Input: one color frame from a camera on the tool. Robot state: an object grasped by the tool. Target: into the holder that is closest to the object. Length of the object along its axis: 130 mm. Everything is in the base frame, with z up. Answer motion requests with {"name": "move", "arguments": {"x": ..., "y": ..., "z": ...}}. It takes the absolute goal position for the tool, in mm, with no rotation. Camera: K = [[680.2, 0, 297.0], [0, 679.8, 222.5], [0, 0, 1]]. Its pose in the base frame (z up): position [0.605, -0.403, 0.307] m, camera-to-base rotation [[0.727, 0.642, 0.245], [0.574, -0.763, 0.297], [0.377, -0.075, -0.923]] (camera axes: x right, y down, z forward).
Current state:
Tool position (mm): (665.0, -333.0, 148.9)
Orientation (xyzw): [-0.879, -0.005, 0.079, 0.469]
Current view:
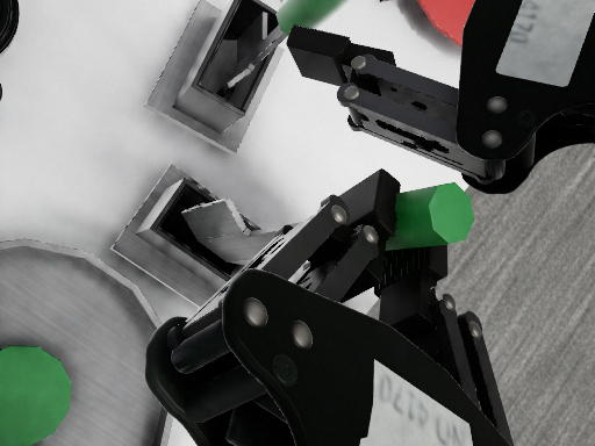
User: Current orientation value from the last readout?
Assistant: [-0.879, -0.005, 0.079, 0.469]
